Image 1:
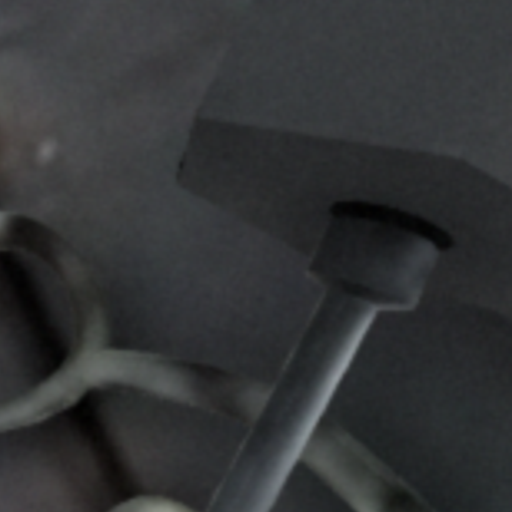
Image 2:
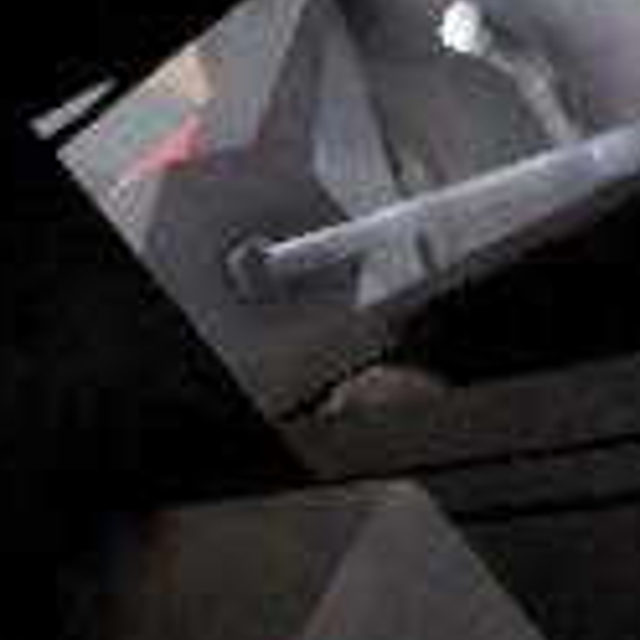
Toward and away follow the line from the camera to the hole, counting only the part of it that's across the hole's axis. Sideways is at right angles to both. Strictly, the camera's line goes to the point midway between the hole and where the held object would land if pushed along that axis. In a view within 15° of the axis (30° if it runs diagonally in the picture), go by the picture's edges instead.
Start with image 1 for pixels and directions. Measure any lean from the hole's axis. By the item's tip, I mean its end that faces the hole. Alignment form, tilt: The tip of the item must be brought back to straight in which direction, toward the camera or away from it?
The tip must be brought back 4° away from the camera.
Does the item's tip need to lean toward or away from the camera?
It needs to lean away from the camera.
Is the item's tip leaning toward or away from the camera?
It's leaning toward the camera.
